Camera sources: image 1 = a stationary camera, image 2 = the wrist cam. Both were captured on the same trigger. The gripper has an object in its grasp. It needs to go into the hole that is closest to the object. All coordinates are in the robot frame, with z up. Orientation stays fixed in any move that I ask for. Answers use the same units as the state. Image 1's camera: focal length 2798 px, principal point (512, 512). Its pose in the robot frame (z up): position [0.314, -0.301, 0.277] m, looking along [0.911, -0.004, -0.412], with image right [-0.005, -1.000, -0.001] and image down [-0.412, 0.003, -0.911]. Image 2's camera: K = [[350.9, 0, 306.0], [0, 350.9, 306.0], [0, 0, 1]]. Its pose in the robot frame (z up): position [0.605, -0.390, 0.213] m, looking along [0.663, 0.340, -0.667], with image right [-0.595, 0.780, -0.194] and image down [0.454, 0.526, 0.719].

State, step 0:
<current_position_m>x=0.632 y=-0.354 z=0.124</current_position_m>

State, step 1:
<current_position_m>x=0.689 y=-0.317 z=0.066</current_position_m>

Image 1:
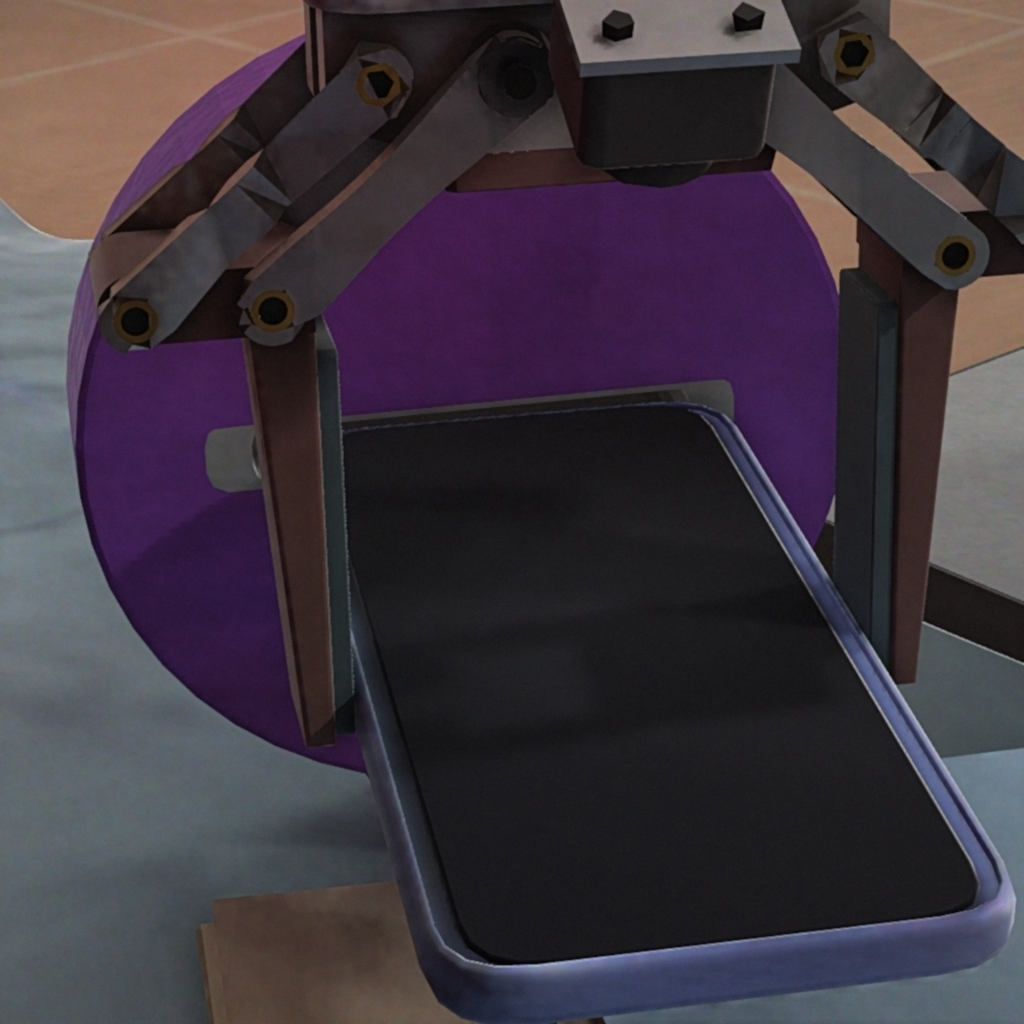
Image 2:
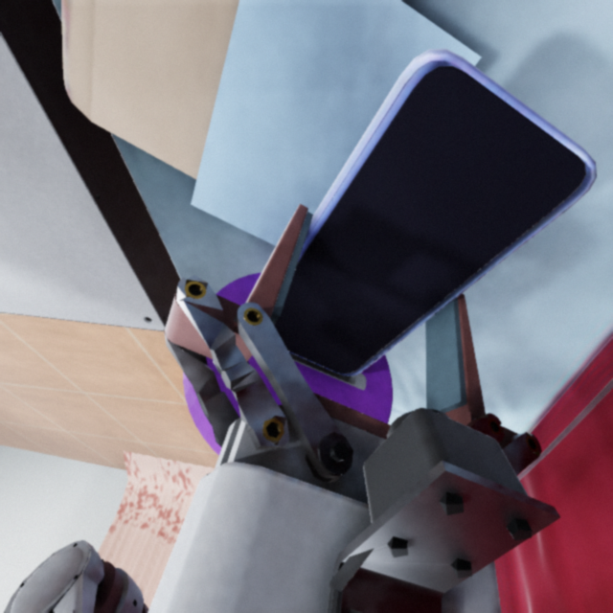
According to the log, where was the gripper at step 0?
x=0.632 y=-0.354 z=0.124
